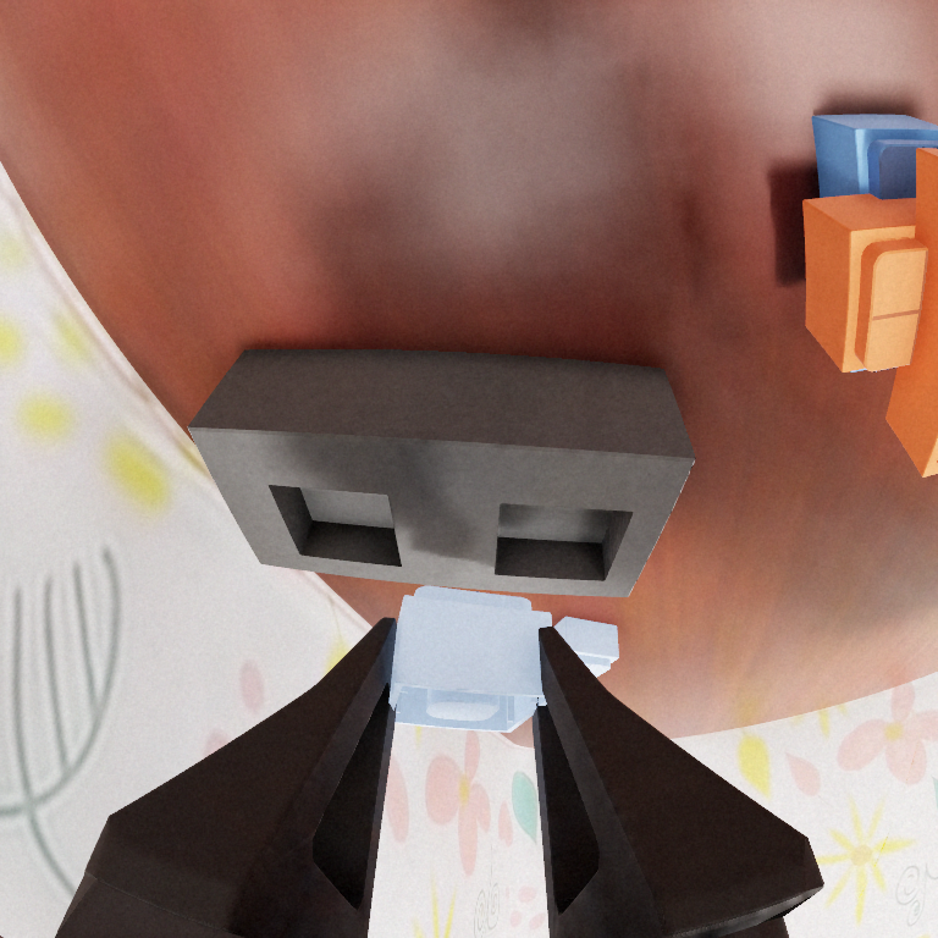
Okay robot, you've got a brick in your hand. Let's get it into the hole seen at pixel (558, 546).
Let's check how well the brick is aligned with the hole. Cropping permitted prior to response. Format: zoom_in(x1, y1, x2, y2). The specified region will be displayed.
zoom_in(240, 290, 780, 830)
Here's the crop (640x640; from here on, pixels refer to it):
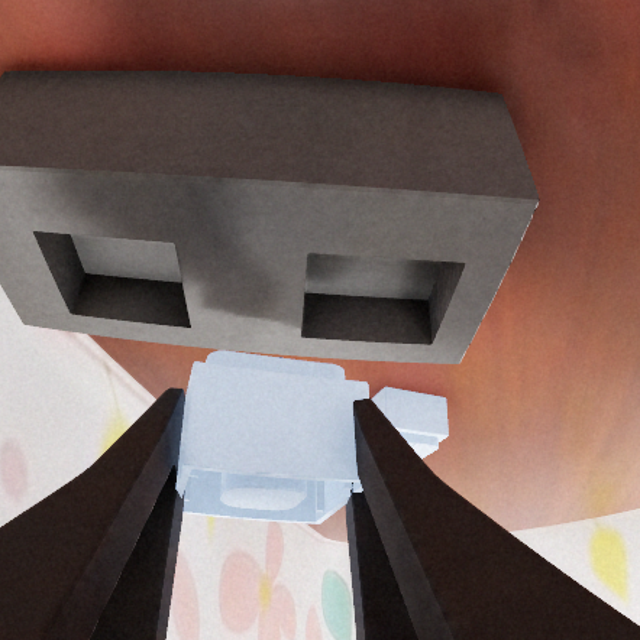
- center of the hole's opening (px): (376, 304)
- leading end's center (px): (265, 387)
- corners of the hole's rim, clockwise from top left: (307, 252), (466, 262), (431, 344), (300, 337)
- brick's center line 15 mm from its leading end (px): (263, 456)
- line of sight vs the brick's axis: 63°
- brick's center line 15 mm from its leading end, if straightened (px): (257, 456)
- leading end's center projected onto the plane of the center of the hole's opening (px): (276, 289)

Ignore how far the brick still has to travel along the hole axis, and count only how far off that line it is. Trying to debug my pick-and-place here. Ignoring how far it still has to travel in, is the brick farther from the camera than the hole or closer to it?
Closer

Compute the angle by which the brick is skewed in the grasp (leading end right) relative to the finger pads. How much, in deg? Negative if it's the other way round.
0

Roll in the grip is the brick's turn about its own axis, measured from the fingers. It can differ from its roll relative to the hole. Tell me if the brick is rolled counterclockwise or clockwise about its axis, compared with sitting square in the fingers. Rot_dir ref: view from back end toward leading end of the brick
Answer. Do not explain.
clockwise

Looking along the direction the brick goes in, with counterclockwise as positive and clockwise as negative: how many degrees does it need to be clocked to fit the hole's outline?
13°

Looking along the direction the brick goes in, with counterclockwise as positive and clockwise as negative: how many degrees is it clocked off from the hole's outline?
-13°

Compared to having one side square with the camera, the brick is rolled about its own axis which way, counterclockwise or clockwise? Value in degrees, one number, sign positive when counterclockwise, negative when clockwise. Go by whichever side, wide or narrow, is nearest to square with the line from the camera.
-12

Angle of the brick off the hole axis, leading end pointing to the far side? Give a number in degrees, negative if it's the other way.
1

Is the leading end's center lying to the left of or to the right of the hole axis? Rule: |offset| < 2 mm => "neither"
left
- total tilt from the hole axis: 5°
